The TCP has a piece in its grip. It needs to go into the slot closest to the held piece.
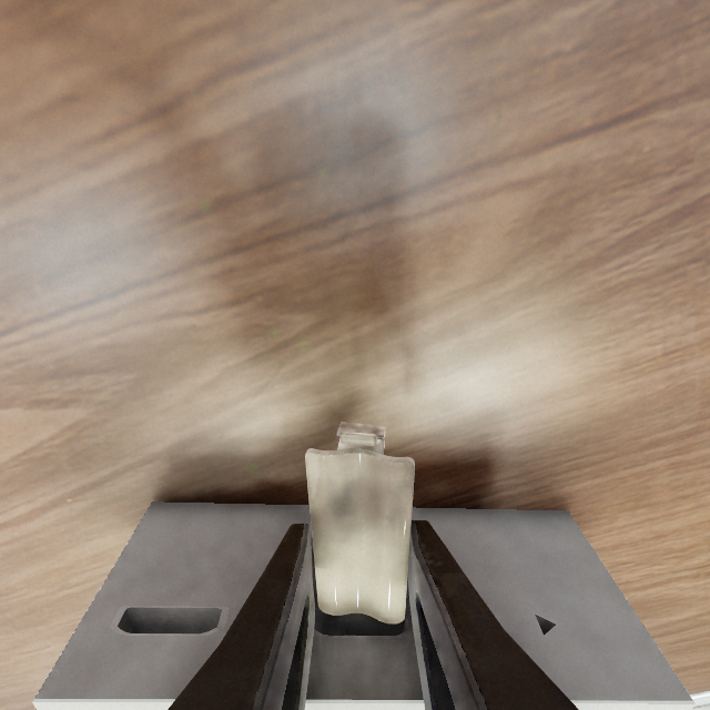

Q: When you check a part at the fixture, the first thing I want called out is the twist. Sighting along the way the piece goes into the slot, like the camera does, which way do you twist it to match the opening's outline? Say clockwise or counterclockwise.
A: counterclockwise

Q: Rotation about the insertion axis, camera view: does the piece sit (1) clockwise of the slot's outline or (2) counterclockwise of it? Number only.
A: 1

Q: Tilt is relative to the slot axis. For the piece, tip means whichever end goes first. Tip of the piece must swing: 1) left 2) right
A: 1

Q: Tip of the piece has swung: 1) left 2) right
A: 2

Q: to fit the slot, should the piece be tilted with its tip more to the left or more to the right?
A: left

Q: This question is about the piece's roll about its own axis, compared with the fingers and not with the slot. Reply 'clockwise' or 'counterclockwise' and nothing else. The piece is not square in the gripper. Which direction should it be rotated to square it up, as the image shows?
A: counterclockwise
